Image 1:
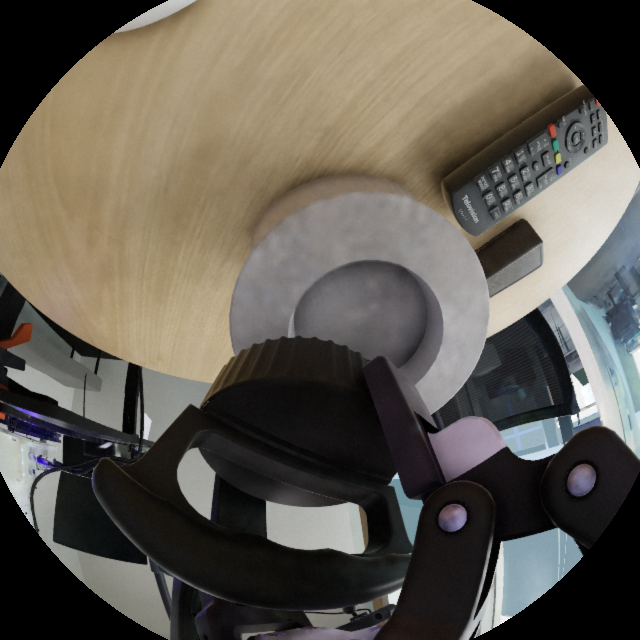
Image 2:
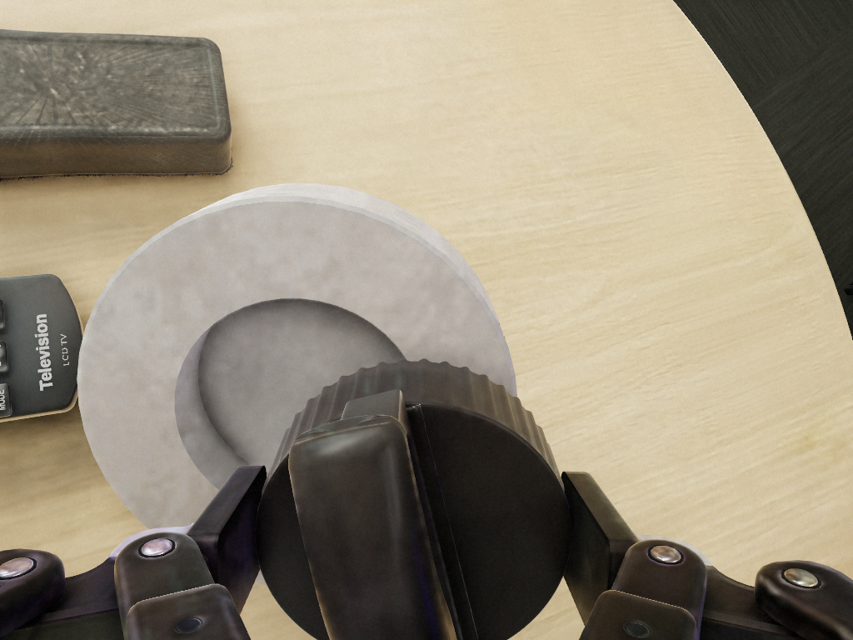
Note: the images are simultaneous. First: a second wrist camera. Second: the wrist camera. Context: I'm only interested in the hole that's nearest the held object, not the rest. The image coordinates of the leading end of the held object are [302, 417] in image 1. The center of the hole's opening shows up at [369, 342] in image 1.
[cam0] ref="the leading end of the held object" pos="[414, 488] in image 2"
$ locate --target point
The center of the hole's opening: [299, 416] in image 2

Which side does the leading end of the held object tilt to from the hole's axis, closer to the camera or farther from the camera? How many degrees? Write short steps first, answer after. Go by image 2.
If it were straight, the held object would be seen about 35° from end-on
It's seen about 34° from end-on
Its rear end leans 35 - 34 = 1° closer to the camera, so its leading end points farther from the camera
=> 1° farther
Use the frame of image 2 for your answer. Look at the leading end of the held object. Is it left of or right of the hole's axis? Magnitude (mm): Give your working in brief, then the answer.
Leading end at [414, 488], hole at [299, 416]
Gap along the axis ≈ 26.5 mm
Pushed straight in, it lands at [415, 433]
Its miss has a component of 116.3 px right
Scale that way ≈ 3.55 px/mm
Offset = 116.3 / 3.55 = 32.8 mm
=> 32.8 mm right
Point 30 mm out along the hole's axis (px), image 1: [383, 383]
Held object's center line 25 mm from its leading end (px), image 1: [296, 473]
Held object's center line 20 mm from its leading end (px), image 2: [414, 542]
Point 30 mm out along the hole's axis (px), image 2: [276, 477]
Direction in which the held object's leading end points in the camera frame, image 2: [-0.02, -0.33, 0.94]
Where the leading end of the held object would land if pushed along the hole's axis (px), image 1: [307, 378]
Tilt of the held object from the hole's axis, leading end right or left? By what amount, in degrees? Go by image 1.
0°
